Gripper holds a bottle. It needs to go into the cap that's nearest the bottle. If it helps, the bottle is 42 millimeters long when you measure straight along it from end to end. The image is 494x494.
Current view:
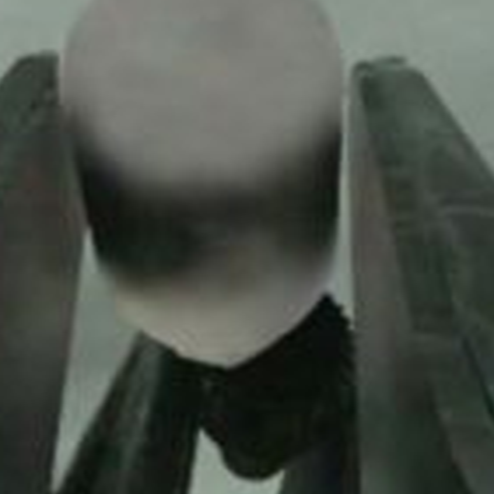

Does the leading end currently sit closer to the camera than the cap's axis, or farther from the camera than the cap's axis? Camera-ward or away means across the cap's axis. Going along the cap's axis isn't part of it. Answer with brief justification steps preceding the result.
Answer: Leading end at (222, 304), cap at (275, 339)
Gap along the axis ≈ 9.4 mm
Pushed straight in, it lands at (214, 356)
Its miss has a component of 26.9 px closer to the camera
Scale that way ≈ 9.38 px/mm
Offset = 26.9 / 9.38 = 2.9 mm
Answer: closer

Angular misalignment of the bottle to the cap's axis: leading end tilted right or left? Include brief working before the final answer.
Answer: Leading end at (222, 304)
30 mm back along its center line: (208, 136)
If it were straight, that would be at (250, 101)
The difference has a component of 35.5 px left
At about 13.38 px/mm, that's 35.5 / 13.38 = 2.7 mm
Its rear end leans asin(2.7 / 30) = 5° that way, so its leading end points right
Answer: right

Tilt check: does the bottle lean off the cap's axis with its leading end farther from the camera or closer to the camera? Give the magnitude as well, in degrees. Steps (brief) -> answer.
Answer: Leading end at (222, 304)
30 mm back along its center line: (208, 136)
If it were straight, that would be at (250, 101)
The difference has a component of 39.0 px closer to the camera
At about 10.71 px/mm, that's 39.0 / 10.71 = 3.6 mm
Its rear end leans asin(3.6 / 30) = 7° that way, so its leading end points farther from the camera
Answer: 7° farther
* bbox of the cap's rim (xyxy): [204, 278, 345, 402]
